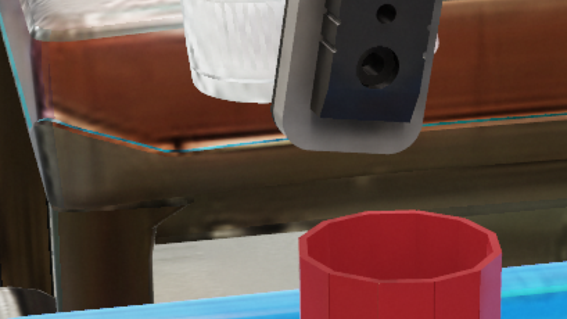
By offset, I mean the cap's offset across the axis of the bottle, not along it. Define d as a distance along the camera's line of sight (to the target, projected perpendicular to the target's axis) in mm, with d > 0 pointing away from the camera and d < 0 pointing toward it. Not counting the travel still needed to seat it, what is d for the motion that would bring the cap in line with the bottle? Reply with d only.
2.4
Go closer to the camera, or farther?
Farther.
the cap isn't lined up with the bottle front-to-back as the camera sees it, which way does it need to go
back, away from the camera
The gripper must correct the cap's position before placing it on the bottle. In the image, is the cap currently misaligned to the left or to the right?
To the left
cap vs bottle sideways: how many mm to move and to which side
13.6 mm, right
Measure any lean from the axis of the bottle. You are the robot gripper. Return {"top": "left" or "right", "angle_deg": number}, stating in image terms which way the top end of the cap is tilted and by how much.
{"top": "left", "angle_deg": 7.5}
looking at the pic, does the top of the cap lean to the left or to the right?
left
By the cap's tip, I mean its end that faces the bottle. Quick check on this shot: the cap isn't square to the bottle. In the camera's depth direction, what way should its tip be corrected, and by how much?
Toward the camera, 2.4°
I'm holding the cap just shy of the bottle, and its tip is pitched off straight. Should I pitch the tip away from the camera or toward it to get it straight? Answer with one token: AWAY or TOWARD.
TOWARD
